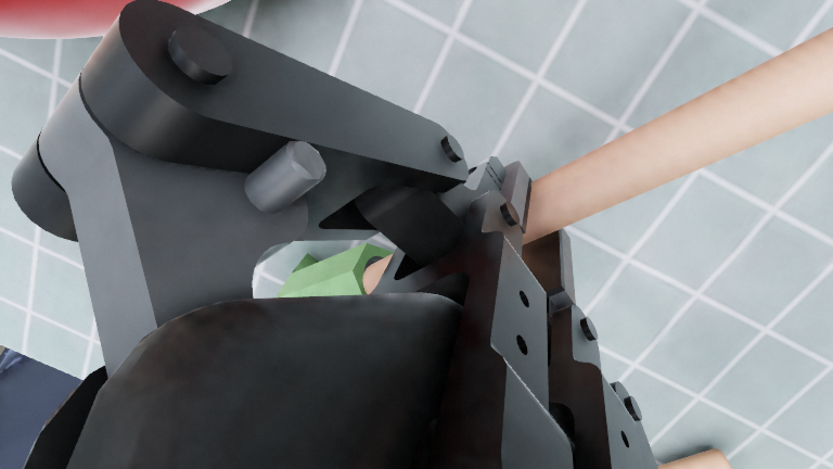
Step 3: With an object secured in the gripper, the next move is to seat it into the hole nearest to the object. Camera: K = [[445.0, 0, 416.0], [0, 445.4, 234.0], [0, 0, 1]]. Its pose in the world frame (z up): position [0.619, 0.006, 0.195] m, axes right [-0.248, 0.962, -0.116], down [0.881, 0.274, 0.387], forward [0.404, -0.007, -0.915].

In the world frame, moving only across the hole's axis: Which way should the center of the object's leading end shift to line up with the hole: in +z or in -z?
-z
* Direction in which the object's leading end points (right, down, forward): [-0.73, 0.38, 0.56]

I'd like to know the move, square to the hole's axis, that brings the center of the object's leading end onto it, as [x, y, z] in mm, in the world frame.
[-0.5, 4.1, -9.3]
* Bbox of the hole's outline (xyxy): [366, 259, 395, 298]

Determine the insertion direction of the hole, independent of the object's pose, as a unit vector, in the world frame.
[0.68, -0.65, -0.33]

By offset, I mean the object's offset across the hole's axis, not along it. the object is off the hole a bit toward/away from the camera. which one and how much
toward, 10.0 mm

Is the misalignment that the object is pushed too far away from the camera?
No
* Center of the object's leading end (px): (374, 286)

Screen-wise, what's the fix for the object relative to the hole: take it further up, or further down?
Take it further up on the screen.

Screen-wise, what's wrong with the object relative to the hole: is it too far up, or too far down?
It's too far down on the screen.
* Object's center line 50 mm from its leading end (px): (486, 233)
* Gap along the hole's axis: 0.46 cm
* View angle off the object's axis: 48°
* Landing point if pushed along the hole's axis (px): (365, 288)
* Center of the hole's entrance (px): (381, 278)
